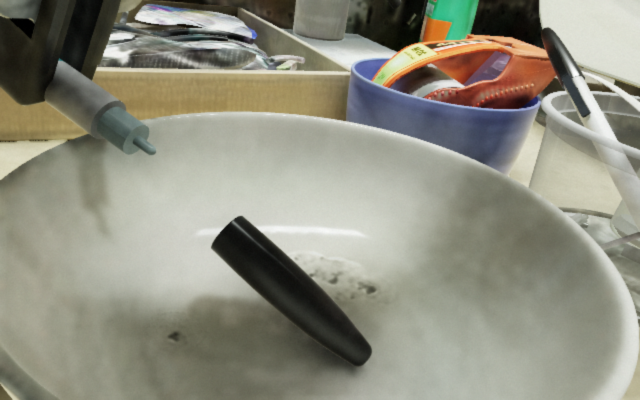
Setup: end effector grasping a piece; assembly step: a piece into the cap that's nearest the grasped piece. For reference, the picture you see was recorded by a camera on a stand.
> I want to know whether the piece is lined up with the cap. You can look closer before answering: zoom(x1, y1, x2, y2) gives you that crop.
zoom(0, 30, 260, 290)
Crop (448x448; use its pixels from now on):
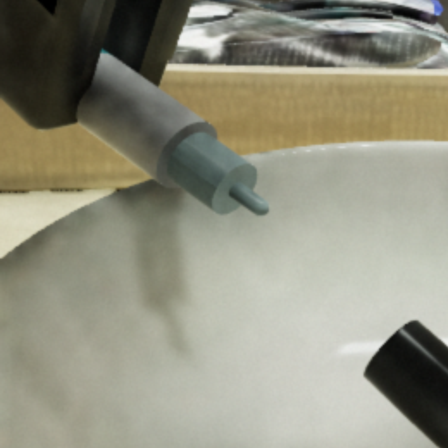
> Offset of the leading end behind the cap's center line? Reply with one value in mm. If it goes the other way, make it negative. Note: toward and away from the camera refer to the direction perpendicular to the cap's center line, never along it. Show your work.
Leading end at (267, 212), cap at (390, 347)
Gap along the axis ≈ 27.8 mm
Pushed straight in, it lands at (397, 330)
Its miss has a component of 6.5 px toward the viewer
Scale that way ≈ 1.23 px/mm
Offset = 6.5 / 1.23 = 5.3 mm
Answer: -5.3
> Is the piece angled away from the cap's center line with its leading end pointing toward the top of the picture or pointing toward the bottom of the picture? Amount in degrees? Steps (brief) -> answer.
Leading end at (267, 212)
30 mm back along its center line: (126, 111)
If it were straight, that would be at (132, 90)
The difference has a component of 20.4 px toward the bottom of the picture
At about 6.33 px/mm, that's 20.4 / 6.33 = 3.2 mm
Its back end leans asin(3.2 / 30) = 6° that way, so its leading end points toward the top of the picture
Answer: Up, 6°
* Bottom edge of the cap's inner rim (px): (366, 372)
